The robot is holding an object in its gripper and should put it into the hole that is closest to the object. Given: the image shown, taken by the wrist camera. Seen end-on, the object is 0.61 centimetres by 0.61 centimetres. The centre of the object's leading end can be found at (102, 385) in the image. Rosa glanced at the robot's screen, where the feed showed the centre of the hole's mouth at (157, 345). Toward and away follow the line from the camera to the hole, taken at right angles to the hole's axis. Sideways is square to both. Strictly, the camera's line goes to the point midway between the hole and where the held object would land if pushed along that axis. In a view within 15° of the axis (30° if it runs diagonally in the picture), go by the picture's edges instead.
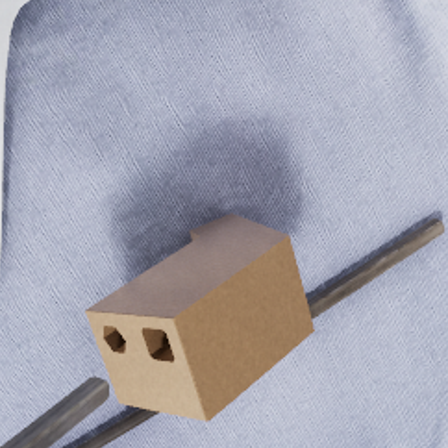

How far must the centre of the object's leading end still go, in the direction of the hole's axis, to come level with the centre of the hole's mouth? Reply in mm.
26.9 mm
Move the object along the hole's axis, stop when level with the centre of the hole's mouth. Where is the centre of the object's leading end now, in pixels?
(169, 337)
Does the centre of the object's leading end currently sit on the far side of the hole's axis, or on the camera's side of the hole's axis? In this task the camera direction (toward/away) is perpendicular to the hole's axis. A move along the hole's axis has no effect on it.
camera's side
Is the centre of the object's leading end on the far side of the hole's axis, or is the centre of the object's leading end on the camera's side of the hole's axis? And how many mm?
camera's side, 6.6 mm
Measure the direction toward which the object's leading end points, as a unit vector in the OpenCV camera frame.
[0.59, -0.40, 0.70]
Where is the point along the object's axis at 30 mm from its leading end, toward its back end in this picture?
(32, 441)
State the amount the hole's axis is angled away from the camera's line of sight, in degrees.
55 deg
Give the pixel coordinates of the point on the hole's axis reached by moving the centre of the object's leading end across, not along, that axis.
(92, 391)
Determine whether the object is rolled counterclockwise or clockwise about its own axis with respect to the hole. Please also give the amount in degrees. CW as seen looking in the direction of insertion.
Hard to tell from this view: somewhere between 29 deg clockwise and 7 deg counterclockwise. A closer look or another angle would help.
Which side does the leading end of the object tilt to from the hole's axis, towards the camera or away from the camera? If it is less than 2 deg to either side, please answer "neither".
away
